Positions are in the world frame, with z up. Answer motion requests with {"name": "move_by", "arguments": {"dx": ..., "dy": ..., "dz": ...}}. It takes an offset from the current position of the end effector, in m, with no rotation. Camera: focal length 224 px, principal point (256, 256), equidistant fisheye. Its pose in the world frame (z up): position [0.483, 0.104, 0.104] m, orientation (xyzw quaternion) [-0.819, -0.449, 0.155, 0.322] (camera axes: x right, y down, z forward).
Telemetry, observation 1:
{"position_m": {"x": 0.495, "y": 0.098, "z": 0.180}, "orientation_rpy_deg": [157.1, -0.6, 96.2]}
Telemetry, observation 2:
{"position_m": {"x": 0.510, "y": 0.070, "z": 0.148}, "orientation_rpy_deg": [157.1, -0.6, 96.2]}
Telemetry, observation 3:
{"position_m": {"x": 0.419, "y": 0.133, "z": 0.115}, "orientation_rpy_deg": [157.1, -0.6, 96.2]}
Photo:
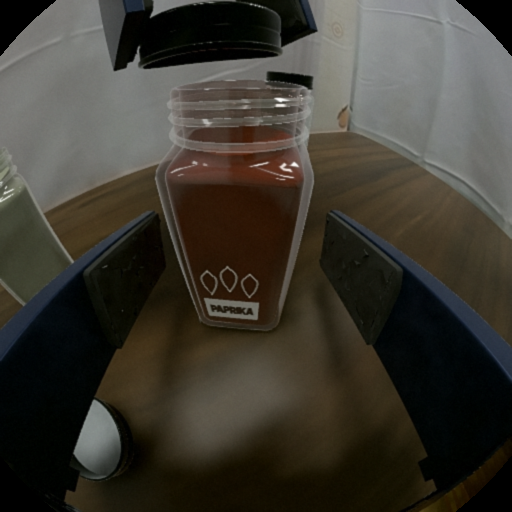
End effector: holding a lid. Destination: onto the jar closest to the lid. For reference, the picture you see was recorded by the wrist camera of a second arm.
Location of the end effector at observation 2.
{"x": 0.510, "y": 0.070, "z": 0.148}

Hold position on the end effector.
{"name": "move_by", "arguments": {"dx": 0.000, "dy": 0.000, "dz": 0.000}}
